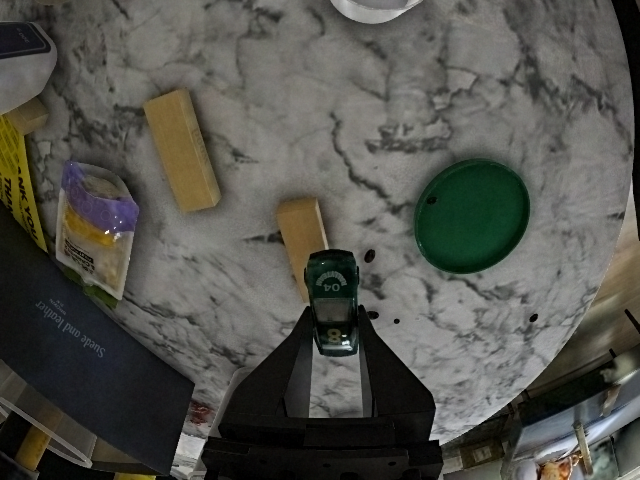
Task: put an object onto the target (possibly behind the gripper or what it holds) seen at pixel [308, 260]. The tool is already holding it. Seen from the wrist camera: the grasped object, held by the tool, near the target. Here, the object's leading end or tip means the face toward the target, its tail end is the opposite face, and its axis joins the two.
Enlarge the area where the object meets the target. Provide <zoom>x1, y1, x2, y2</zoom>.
<zoom>250, 150, 440, 340</zoom>
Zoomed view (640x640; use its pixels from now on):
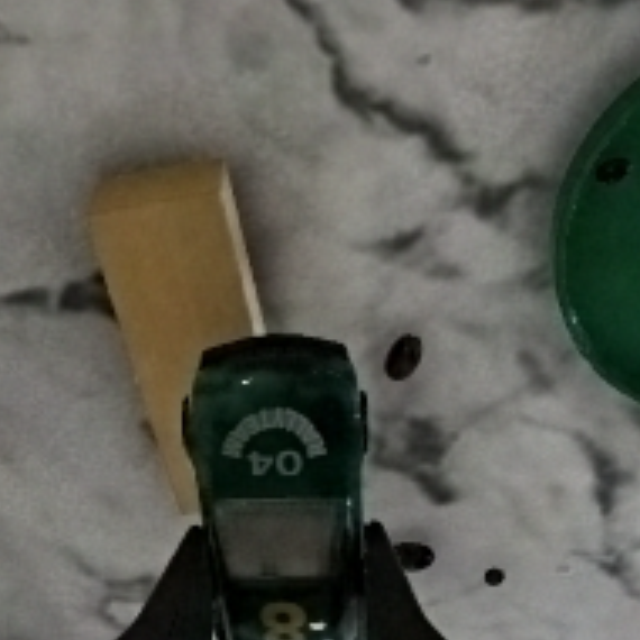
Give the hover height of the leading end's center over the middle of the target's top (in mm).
36.2
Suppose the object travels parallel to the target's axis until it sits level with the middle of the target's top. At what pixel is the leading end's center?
[284, 364]
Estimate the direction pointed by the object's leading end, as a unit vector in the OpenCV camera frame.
[0.05, -0.53, 0.85]
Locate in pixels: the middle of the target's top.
[198, 371]
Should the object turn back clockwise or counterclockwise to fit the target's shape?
counterclockwise
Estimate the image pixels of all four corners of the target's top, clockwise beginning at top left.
[80, 213], [221, 188], [297, 502], [179, 517]
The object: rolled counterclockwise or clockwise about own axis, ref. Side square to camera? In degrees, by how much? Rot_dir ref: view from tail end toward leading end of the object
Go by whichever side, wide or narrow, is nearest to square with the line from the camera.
5 degrees counterclockwise
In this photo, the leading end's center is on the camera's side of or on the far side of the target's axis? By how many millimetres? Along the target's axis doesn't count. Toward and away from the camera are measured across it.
2.8 mm to the camera's side
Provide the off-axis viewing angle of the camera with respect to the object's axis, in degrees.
42
